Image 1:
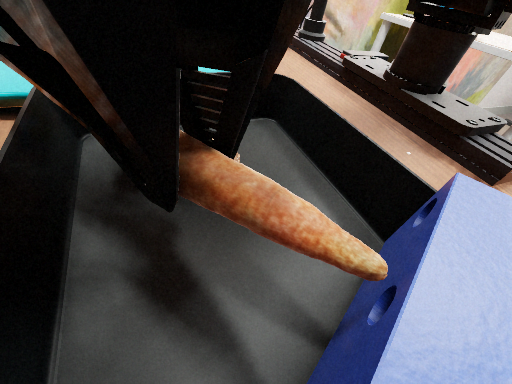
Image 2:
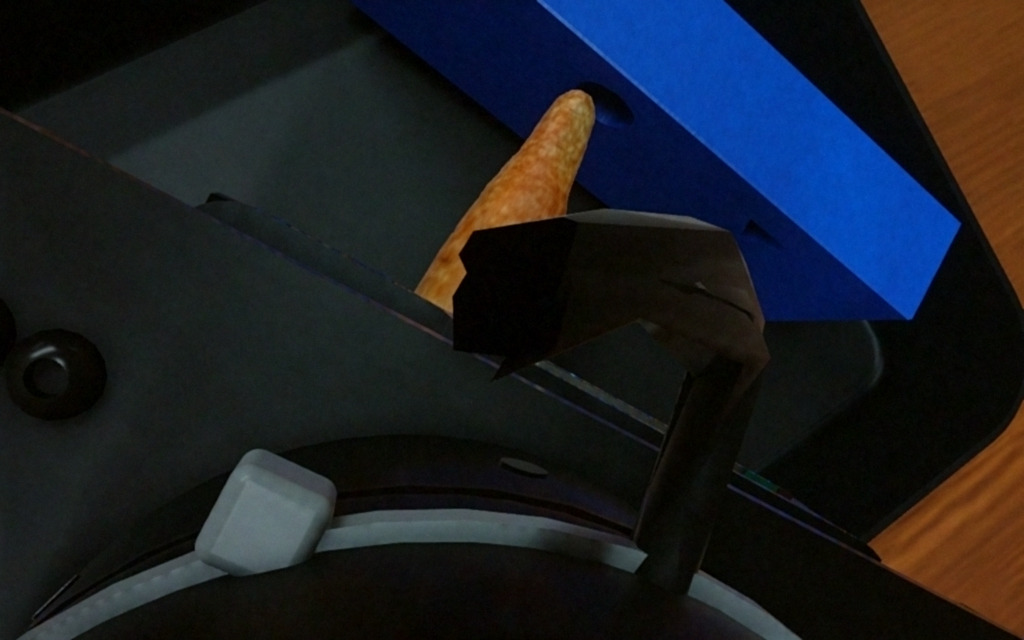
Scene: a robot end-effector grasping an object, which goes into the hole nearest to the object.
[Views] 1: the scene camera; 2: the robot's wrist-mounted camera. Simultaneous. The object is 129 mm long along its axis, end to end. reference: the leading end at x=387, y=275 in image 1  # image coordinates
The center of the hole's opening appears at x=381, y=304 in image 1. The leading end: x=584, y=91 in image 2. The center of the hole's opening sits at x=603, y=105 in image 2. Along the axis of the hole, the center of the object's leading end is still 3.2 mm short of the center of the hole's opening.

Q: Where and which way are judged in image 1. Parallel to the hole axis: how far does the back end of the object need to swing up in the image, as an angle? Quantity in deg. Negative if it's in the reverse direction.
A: 8
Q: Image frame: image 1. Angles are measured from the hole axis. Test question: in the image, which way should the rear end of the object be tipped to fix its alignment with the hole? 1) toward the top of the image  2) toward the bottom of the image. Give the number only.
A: 1
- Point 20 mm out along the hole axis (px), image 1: x=321, y=259
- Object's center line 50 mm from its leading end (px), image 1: x=246, y=199
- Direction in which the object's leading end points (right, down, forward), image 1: [0.82, 0.42, -0.38]
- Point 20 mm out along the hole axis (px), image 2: x=552, y=185
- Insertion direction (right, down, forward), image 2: [0.52, -0.83, 0.19]
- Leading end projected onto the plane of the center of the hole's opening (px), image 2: x=593, y=78
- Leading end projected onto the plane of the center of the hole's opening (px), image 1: x=398, y=283
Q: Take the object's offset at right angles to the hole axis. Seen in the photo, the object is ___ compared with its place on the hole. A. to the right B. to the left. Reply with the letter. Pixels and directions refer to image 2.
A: B
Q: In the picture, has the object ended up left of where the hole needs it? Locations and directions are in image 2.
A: Yes
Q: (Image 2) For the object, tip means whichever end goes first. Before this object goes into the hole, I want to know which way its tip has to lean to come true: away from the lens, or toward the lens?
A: Away from the lens
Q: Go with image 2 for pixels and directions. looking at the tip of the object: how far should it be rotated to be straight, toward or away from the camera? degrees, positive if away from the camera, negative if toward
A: +6°
